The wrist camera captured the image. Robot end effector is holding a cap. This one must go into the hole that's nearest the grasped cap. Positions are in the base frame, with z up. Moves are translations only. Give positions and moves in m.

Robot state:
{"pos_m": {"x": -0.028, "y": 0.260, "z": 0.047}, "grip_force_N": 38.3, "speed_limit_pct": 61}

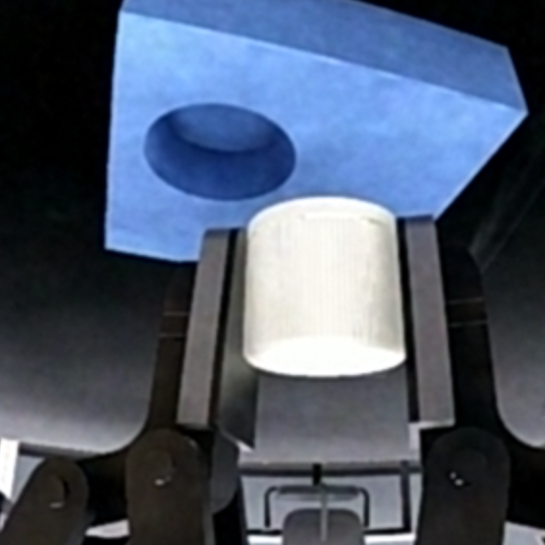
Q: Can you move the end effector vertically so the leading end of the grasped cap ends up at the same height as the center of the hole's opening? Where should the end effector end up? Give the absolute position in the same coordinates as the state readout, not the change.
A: {"x": -0.028, "y": 0.260, "z": 0.030}
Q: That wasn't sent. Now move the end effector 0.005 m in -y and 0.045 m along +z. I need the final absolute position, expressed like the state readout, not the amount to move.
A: {"x": -0.028, "y": 0.255, "z": 0.092}
